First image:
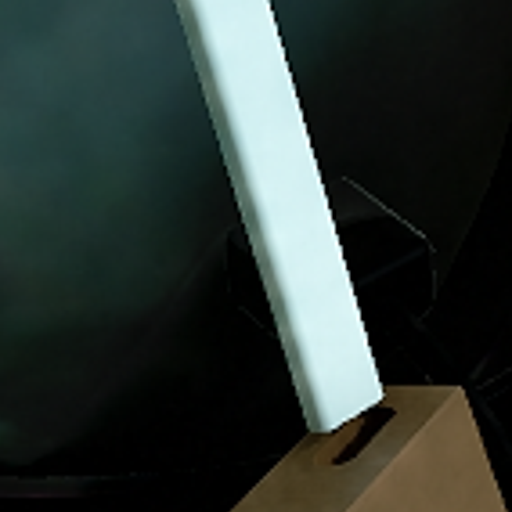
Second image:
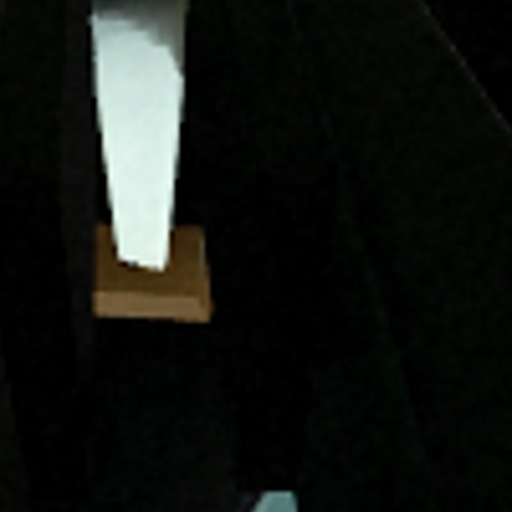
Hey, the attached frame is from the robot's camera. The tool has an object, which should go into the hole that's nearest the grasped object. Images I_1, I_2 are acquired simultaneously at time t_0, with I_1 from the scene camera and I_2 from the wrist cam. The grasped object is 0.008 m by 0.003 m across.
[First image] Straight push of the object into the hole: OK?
Not yet. Tilt the object's rear end 4° to the left and 6° nearer to the camera, pivoting on its leading end. Turn it 11° anticlockwise, as seen from its rear end. Then push it straight in.
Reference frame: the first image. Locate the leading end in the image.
[346, 412]
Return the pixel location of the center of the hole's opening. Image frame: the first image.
[354, 435]
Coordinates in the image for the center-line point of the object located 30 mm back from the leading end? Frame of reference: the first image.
[249, 89]
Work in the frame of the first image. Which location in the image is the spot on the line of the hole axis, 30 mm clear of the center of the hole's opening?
[236, 133]
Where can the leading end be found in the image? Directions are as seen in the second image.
[142, 255]
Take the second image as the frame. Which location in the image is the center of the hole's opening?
[146, 256]
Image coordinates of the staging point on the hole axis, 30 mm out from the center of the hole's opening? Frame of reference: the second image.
[119, 215]
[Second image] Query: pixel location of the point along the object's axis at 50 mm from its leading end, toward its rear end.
[140, 169]
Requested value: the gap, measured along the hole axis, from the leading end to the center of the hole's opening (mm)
2.7 mm
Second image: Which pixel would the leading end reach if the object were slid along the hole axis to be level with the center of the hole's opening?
[144, 258]
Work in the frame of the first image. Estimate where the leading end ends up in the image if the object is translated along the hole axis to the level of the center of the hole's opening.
[356, 437]
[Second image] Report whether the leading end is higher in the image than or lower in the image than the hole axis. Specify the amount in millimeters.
Lower, 0.4 mm
